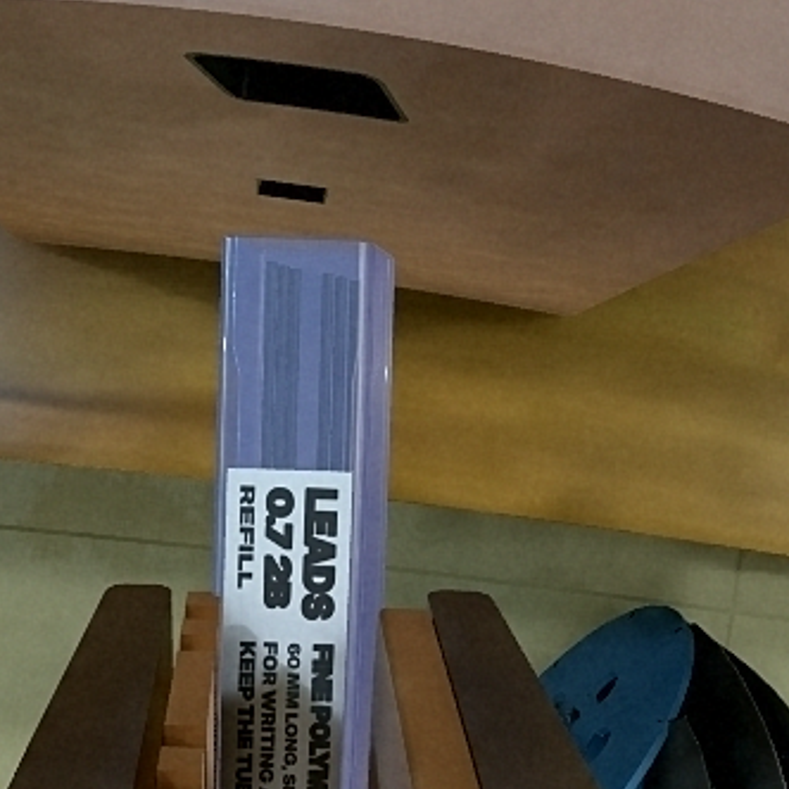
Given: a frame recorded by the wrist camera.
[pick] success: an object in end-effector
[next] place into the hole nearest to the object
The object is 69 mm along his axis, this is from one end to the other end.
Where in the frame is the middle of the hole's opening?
(301, 87)

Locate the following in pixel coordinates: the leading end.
(311, 245)

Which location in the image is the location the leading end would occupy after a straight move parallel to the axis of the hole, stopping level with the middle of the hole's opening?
(333, 81)

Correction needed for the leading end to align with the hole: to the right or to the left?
Left

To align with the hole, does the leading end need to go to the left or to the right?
Left

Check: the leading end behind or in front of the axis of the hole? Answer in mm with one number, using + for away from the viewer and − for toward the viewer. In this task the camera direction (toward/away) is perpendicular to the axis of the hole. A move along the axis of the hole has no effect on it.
-2

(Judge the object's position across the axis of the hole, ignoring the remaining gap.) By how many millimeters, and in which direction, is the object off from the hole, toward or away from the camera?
2 mm toward the camera

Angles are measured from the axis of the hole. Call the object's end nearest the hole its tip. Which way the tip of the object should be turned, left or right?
It should be turned to the right.
